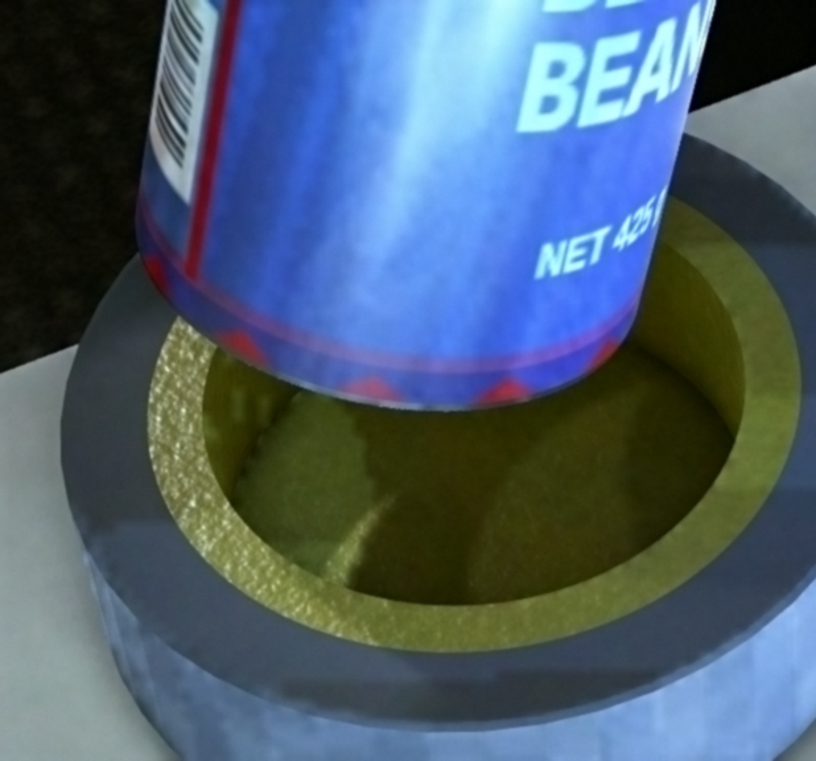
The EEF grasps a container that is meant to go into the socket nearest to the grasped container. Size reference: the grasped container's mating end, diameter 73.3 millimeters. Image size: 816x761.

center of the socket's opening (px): (472, 388)
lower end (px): (387, 258)
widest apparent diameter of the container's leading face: 506 px
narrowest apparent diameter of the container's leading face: 284 px
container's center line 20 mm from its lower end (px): (410, 142)
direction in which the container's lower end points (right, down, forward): [-0.18, 0.79, 0.58]
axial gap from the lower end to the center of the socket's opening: 15 mm
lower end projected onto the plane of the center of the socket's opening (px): (398, 326)

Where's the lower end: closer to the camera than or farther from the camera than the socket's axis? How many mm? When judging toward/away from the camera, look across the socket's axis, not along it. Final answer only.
14 mm farther

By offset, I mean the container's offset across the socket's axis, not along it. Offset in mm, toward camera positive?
-14 mm

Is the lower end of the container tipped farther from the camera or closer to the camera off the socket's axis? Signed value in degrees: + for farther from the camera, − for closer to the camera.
-11

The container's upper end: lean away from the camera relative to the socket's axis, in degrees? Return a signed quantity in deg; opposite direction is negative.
11

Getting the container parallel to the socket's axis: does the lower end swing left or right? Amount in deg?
16° right

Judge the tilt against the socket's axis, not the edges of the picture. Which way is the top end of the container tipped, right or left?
It's tipped right.
